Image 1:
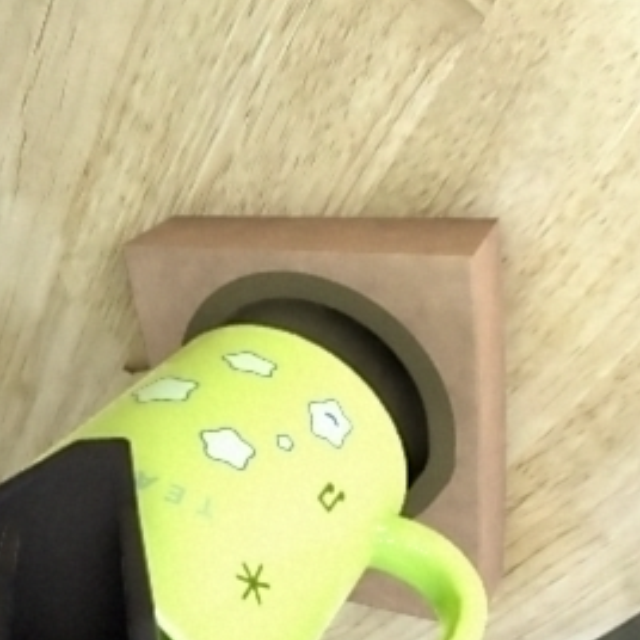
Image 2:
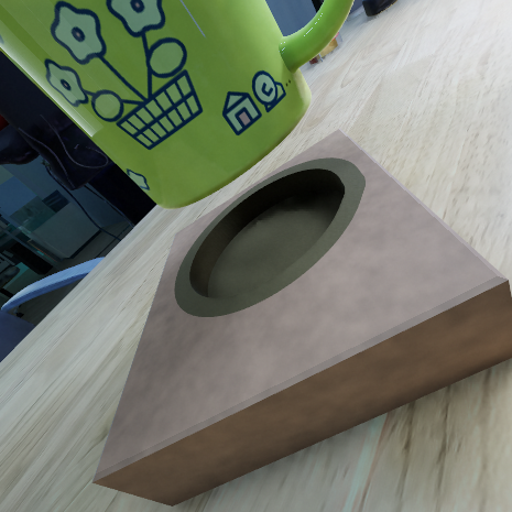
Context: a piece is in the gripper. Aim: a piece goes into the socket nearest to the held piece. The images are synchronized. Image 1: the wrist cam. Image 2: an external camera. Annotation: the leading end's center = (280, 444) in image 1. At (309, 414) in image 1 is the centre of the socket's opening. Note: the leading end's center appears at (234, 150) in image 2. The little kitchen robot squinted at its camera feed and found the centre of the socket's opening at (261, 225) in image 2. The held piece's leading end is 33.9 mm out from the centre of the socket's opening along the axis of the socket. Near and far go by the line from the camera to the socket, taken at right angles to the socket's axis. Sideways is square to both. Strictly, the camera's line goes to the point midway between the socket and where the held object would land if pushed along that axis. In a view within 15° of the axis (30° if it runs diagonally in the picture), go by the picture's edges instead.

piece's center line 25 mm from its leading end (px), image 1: (238, 492)
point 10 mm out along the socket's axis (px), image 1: (295, 429)
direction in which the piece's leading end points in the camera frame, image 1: [0.55, -0.36, 0.75]
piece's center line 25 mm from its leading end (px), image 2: (196, 98)
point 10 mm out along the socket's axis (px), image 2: (249, 210)
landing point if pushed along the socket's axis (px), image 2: (274, 206)
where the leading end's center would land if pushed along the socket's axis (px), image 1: (328, 390)
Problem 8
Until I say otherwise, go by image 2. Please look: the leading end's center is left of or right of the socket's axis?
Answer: right
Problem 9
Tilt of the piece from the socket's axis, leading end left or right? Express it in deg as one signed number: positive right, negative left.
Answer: 1
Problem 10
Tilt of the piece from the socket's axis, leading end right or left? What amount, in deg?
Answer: 1° right
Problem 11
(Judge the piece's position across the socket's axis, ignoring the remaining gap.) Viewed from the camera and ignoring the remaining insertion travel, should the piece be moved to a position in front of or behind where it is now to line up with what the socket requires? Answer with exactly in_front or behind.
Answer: in_front
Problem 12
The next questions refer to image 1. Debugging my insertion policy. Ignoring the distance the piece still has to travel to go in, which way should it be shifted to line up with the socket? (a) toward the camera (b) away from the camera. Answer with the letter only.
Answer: b
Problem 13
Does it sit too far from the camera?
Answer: No.
